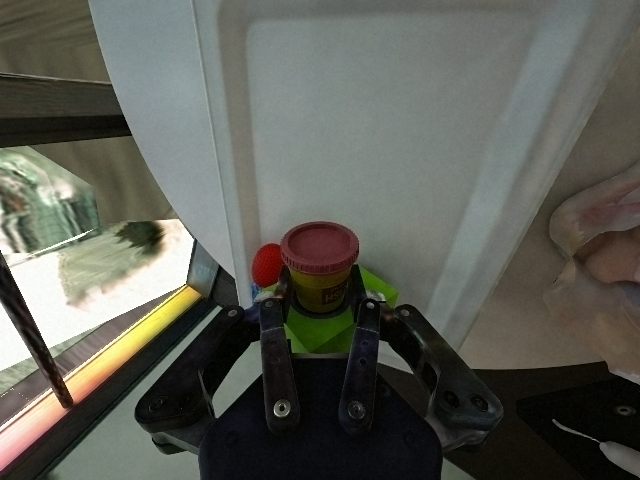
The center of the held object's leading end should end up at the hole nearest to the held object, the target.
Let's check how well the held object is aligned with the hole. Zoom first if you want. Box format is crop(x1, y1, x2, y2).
crop(260, 200, 400, 340)
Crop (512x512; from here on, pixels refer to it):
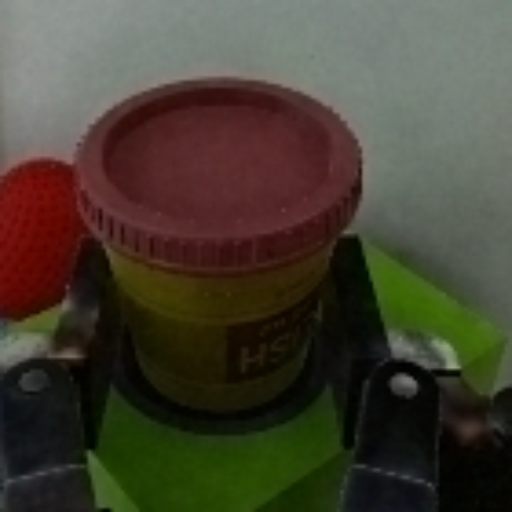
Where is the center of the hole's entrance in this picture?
[217, 345]
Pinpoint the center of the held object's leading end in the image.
[221, 342]
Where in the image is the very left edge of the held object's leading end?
[136, 340]
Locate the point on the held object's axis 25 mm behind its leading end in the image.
[220, 254]
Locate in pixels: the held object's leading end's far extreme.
[225, 282]
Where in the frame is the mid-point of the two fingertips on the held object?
[221, 263]
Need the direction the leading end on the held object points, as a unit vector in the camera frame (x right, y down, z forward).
[0.01, 0.82, 0.57]
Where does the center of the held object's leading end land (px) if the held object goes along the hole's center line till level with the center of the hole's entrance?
[221, 352]
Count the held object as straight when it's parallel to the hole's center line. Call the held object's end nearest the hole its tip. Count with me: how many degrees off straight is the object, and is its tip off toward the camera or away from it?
5 degrees, away from the camera.
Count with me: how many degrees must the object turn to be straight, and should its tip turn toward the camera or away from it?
5 degrees, toward the camera.
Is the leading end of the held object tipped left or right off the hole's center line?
right
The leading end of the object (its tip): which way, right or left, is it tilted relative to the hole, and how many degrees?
Right, 3°
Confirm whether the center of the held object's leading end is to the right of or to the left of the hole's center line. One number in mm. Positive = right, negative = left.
0.8
